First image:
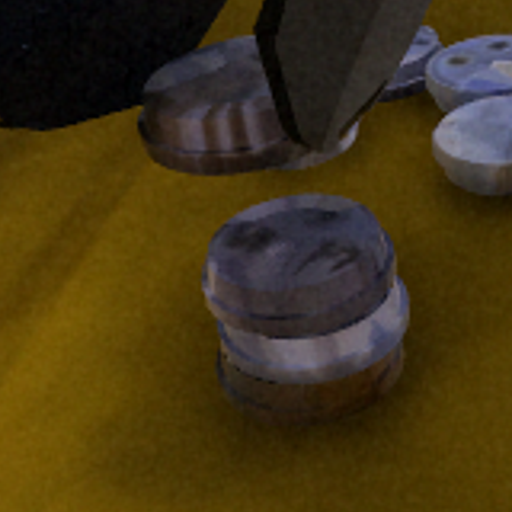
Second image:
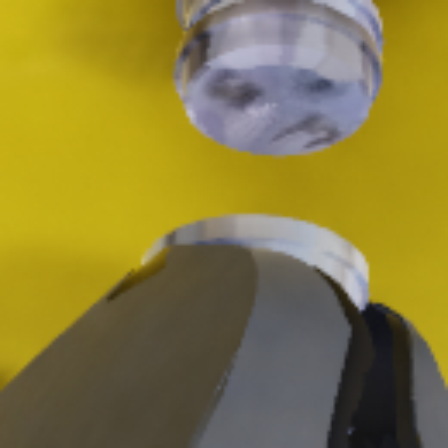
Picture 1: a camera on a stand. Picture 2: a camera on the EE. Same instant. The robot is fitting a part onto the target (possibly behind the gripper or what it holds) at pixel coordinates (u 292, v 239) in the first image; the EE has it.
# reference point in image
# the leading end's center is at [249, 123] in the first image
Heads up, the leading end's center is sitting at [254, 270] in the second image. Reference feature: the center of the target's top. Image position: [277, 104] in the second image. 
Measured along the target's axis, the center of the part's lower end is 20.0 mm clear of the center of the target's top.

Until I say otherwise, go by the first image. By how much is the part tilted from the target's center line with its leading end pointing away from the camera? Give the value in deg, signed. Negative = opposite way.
-1

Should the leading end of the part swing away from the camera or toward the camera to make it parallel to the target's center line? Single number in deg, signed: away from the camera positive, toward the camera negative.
1

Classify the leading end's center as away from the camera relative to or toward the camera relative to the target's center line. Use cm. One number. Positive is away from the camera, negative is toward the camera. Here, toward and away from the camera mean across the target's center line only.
-0.50

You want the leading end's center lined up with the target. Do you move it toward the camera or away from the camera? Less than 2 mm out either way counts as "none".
away

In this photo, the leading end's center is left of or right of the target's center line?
left

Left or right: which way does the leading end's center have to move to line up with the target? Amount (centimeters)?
0.24 cm right
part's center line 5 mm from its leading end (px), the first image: [241, 85]
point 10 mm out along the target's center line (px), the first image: [279, 173]
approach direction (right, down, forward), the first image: [0.17, 0.84, 0.52]
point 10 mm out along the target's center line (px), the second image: [276, 173]
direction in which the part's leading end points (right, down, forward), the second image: [0.03, -0.78, 0.63]
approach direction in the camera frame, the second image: [0.02, -0.78, 0.62]
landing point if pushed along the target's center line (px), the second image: [257, 127]
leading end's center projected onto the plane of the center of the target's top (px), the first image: [278, 262]

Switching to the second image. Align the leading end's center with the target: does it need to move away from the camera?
no

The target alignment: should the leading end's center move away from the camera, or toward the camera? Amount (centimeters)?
0.49 cm toward
